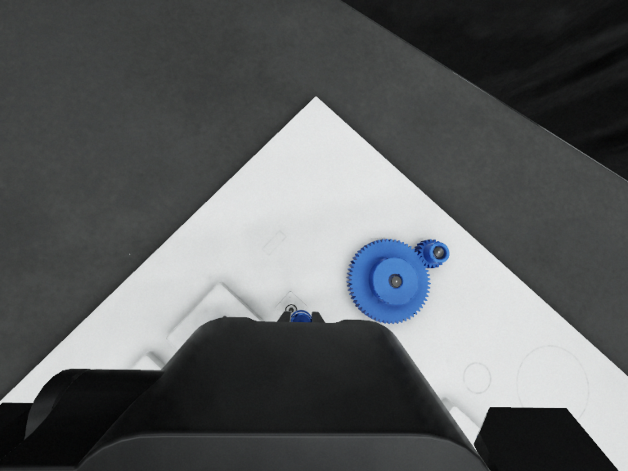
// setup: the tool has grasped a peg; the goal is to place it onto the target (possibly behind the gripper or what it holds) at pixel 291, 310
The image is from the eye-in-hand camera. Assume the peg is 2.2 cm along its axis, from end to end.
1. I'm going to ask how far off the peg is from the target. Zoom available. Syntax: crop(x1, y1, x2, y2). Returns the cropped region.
crop(260, 280, 360, 380)
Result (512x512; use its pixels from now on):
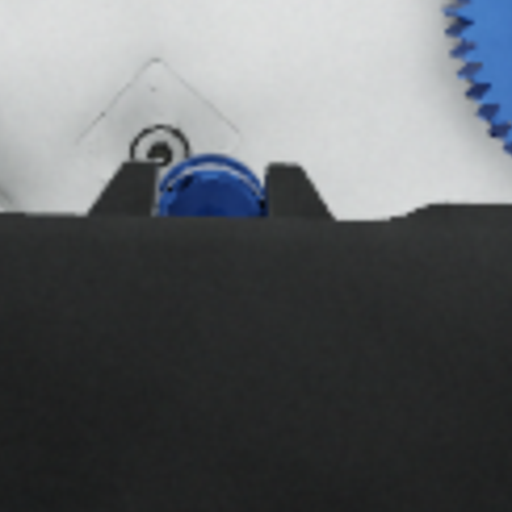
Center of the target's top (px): (160, 157)
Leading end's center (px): (210, 211)
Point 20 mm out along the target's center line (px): (163, 177)
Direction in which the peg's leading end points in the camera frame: [-0.04, 0.17, 0.99]
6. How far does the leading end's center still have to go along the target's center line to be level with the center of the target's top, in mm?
Unclear when looking along the axis: probably 0 to 19 mm. A look from the side would settle it.
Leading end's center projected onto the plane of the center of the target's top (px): (204, 192)
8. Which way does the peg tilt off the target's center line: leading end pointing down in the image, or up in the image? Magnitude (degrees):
Hard to tell from this view: somewhere between 29 degrees up and 6 degrees down. A closer look or another angle would help.
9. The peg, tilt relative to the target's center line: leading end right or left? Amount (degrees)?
Hard to tell from this view: probably between 16 degrees left and 20 degrees right. I'd look again from closer, or from another side.
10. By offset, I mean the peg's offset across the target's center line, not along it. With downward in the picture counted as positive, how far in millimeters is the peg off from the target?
+4.7 mm
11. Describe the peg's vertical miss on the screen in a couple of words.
Too far down
